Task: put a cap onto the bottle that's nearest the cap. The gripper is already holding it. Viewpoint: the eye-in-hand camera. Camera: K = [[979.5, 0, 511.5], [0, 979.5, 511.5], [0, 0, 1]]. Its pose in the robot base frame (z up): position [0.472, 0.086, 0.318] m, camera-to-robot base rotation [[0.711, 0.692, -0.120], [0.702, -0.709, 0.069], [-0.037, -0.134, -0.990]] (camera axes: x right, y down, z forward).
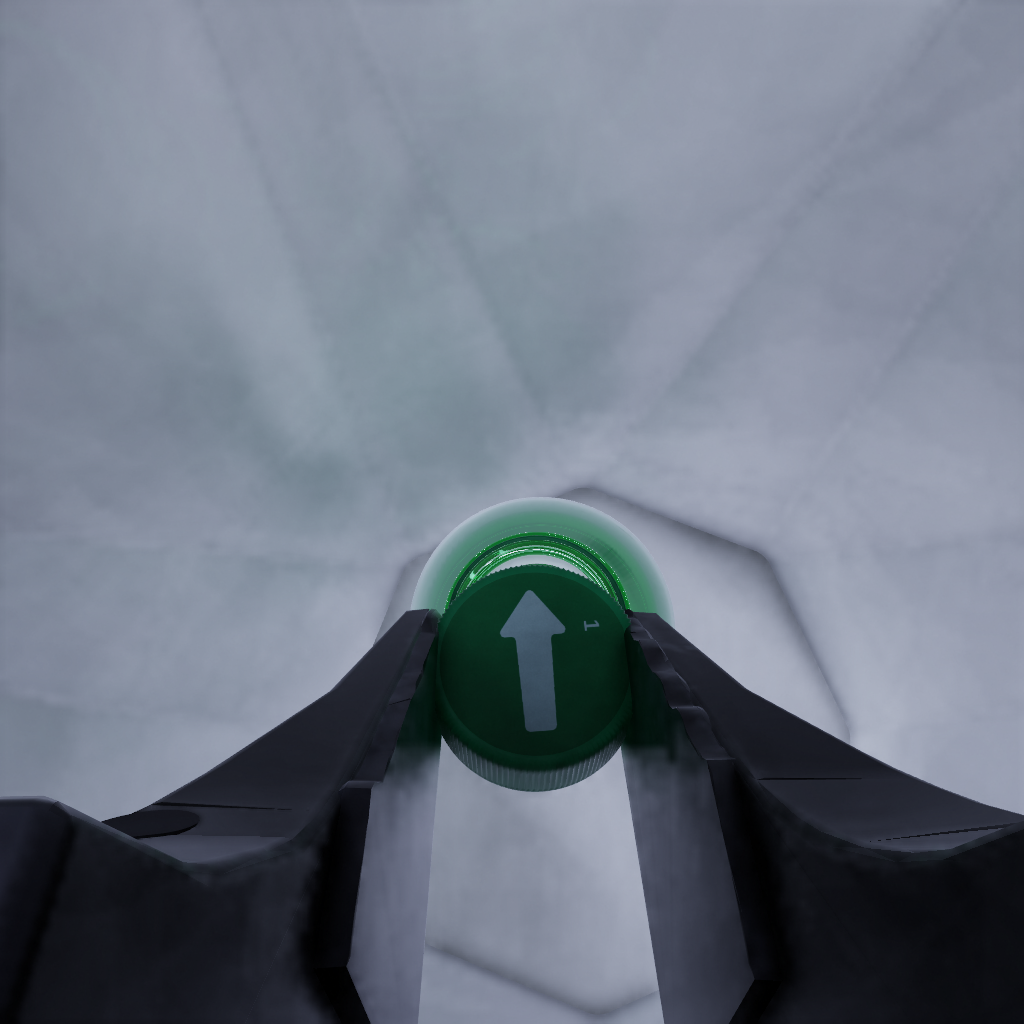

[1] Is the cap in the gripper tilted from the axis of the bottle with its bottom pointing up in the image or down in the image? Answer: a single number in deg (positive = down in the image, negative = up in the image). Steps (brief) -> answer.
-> Bottom at (533, 688)
10 mm back along its center line: (534, 666)
If it were straight, that would be at (532, 691)
The difference has a component of 25.5 px up in the image
At about 7.41 px/mm, that's 25.5 / 7.41 = 3.4 mm
Its tail end leans asin(3.4 / 10) = 20° that way, so its bottom points down in the image
=> 20
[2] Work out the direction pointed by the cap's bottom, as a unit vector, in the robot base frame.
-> [0.22, -0.27, -0.94]
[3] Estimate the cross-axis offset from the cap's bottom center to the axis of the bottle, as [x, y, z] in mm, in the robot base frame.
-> [-6.5, 7.0, 0.0]
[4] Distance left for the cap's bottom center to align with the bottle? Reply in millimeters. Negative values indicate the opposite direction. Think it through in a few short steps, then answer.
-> Bottom at (533, 688), bottle at (536, 624)
Gap along the axis ≈ 8.2 mm
Pushed straight on, it lands at (534, 686)
Its miss has a component of 1.7 px left
Scale that way ≈ 6.44 px/mm
Offset = 1.7 / 6.44 = 0.3 mm
=> -0.3
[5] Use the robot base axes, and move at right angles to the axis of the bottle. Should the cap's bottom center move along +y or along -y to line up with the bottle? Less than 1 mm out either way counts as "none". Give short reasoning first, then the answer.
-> Move right ≈ 0.3 mm, along [0.71, 0.70, 0.00]
Move down in the image ≈ -9.5 mm, along [0.70, -0.71, 0.00]
y: 0.3 × 0.7 + -9.5 × -0.71 = 7.0 mm
=> +y
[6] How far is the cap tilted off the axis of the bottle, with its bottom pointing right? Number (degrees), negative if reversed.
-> -2
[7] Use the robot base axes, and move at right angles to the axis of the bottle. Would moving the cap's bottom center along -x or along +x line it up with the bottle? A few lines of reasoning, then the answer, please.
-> Move right ≈ 0.3 mm, along [0.71, 0.70, 0.00]
Move down in the image ≈ -9.5 mm, along [0.70, -0.71, 0.00]
x: 0.3 × 0.71 + -9.5 × 0.7 = -6.4 mm
=> -x
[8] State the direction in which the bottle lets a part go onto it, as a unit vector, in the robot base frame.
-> [0.00, 0.00, -1.00]
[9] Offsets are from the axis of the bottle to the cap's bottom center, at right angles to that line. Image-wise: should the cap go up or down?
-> Up
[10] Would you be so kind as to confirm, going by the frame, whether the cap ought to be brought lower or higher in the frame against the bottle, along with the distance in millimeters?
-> Higher, 9.5 mm
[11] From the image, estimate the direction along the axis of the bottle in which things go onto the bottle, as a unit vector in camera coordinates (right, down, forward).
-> [0.04, 0.13, 0.99]
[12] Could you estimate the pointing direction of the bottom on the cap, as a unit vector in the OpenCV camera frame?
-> [0.00, 0.47, 0.88]
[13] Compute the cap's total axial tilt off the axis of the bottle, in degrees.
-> 20°
